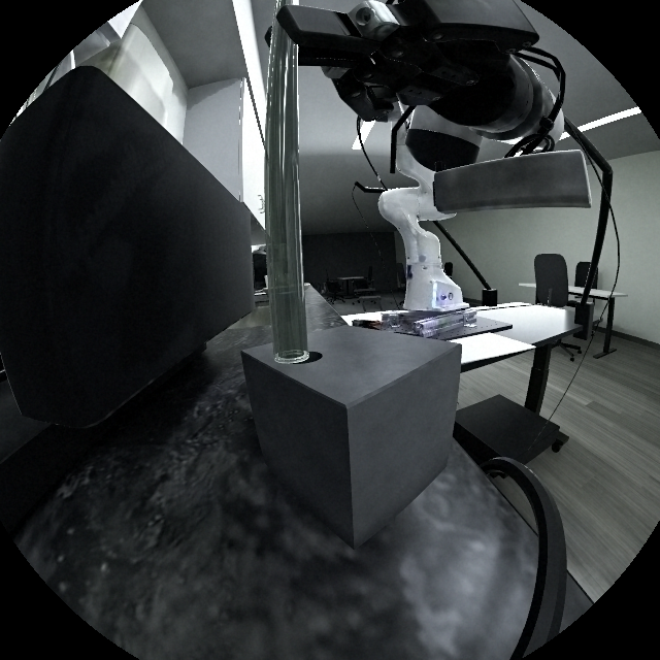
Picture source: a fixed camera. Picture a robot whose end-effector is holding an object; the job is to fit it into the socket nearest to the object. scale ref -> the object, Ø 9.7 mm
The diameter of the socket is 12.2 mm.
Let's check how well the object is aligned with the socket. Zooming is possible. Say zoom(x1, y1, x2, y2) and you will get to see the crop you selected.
zoom(190, 220, 390, 420)
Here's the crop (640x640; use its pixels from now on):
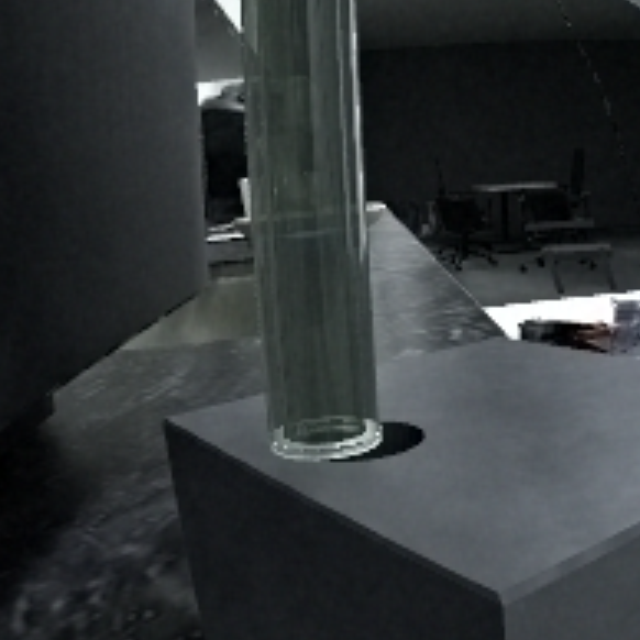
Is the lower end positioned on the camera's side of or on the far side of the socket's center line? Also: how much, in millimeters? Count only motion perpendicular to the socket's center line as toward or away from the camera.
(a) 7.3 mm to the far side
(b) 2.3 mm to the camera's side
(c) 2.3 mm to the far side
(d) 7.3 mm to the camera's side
d
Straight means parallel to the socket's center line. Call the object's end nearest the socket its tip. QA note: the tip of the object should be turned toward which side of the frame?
Right
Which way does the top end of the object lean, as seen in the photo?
Right
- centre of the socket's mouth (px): (361, 440)
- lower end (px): (325, 441)
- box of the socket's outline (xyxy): [299, 421, 424, 461]
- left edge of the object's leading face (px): (270, 446)
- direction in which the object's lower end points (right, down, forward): [0.05, 0.98, 0.20]
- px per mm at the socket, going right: 10.3
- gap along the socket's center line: 2.6 mm
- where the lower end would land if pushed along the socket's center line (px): (329, 469)
